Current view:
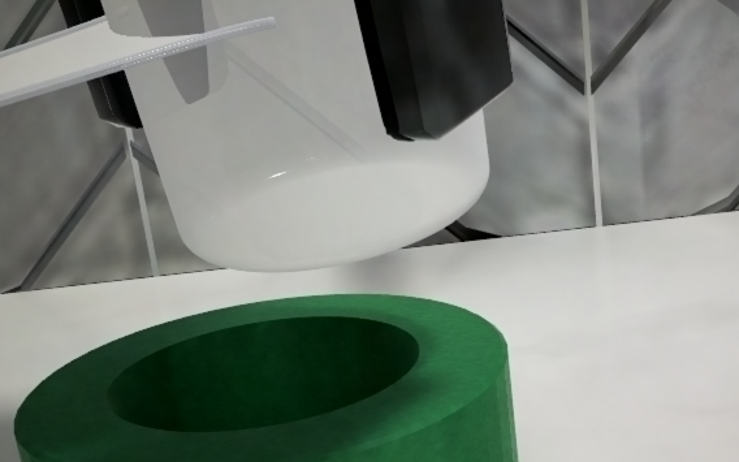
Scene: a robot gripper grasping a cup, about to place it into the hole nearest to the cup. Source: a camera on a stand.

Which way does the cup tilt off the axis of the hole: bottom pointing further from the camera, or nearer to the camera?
Further

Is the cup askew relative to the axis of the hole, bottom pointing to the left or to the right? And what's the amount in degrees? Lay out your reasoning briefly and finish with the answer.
Bottom at (338, 212)
20 mm back along its center line: (306, 74)
If it were straight, that would be at (318, 68)
The difference has a component of 13.0 px to the left
At about 7.43 px/mm, that's 13.0 / 7.43 = 1.7 mm
Its upper end leans asin(1.7 / 20) = 5° that way, so its bottom points to the right
So: 5 degrees right

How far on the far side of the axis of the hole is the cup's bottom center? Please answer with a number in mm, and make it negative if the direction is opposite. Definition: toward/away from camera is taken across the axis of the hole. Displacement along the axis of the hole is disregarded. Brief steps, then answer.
Bottom at (338, 212), hole at (264, 367)
Gap along the axis ≈ 22.9 mm
Pushed straight in, it lands at (359, 363)
Its miss has a component of 10.8 px nearer to the camera
Scale that way ≈ 2.24 px/mm
Offset = 10.8 / 2.24 = 4.8 mm
So: -4.8
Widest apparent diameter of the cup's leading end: 305 px
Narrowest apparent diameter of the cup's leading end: 105 px
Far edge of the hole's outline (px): (263, 321)
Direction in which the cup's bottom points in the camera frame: [0.18, 0.88, 0.43]
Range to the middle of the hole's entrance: 17.4 cm
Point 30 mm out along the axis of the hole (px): (232, 170)
